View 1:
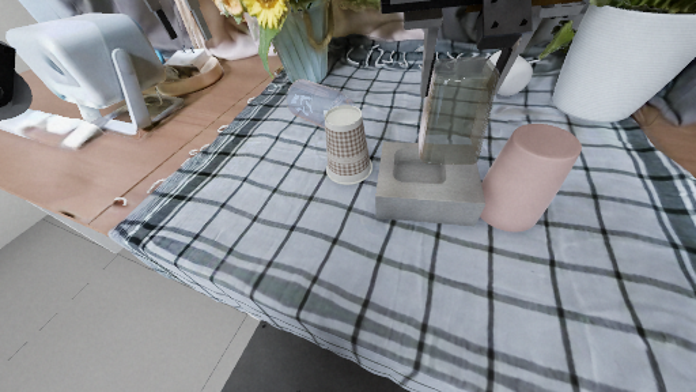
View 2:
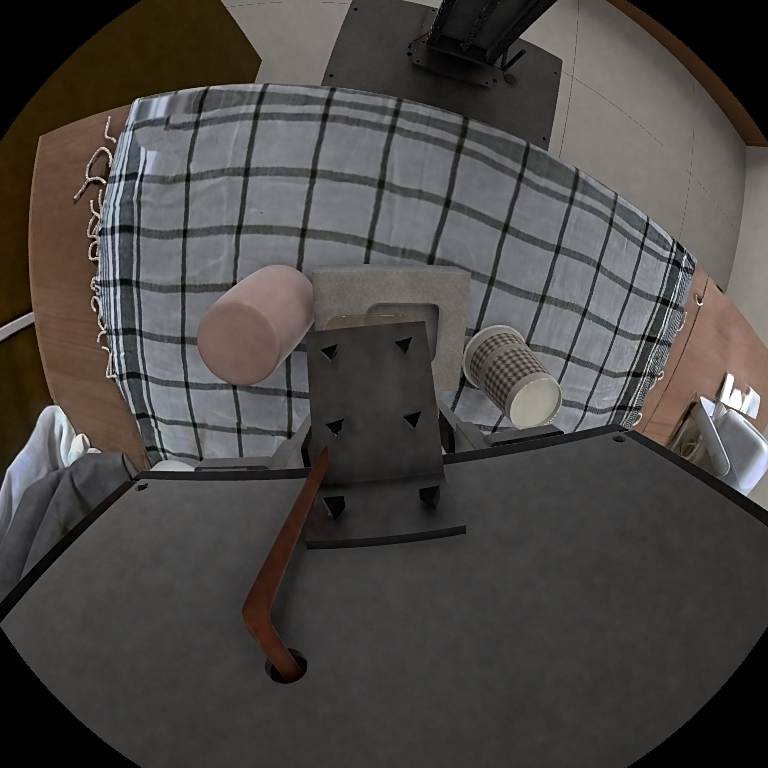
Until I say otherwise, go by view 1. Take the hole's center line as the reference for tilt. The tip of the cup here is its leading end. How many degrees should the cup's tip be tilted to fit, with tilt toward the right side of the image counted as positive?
-2°
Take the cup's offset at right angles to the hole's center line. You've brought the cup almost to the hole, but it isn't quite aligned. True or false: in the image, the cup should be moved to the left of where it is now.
True
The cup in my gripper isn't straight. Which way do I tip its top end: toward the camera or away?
Toward the camera.
